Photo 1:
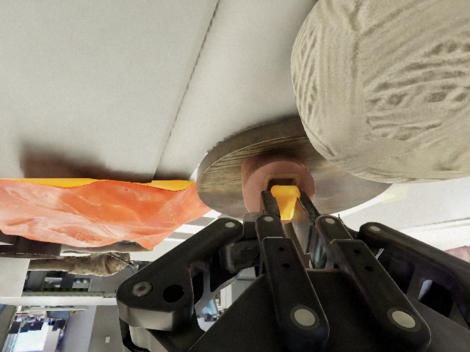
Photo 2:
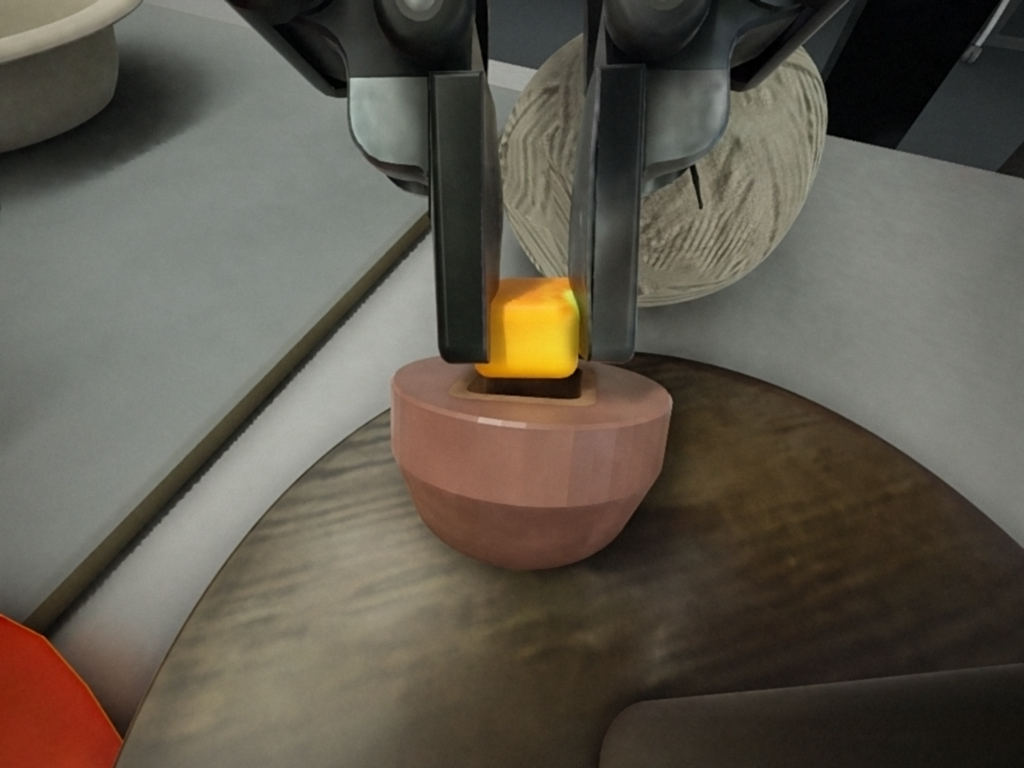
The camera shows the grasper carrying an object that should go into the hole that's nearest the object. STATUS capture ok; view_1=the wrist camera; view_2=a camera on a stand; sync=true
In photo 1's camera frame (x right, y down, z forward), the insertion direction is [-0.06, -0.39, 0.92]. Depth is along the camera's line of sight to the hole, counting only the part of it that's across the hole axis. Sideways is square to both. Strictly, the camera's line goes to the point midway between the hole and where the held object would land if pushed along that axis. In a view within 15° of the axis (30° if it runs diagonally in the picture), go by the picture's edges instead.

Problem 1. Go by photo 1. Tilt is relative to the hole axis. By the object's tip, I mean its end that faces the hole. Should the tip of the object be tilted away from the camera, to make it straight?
Yes
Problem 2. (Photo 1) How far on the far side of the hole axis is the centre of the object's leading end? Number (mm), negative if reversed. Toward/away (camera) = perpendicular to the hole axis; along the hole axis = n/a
-0.1
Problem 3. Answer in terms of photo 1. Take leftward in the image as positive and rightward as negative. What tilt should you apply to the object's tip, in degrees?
9°
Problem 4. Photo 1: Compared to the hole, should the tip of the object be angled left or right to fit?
Left.
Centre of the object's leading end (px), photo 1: x=281, y=197
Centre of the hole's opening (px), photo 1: x=279, y=194
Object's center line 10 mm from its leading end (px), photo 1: x=283, y=207
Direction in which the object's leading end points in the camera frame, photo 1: [0.02, -0.56, 0.83]
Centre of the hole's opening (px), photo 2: x=530, y=378
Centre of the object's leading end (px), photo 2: x=532, y=358
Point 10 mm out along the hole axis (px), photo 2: x=535, y=321
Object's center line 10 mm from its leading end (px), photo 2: x=533, y=301
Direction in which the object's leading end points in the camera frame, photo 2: [0.02, 0.90, 0.43]
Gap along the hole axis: 3.6 mm
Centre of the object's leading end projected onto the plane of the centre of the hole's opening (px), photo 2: x=531, y=378
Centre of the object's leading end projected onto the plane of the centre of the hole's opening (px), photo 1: x=280, y=194
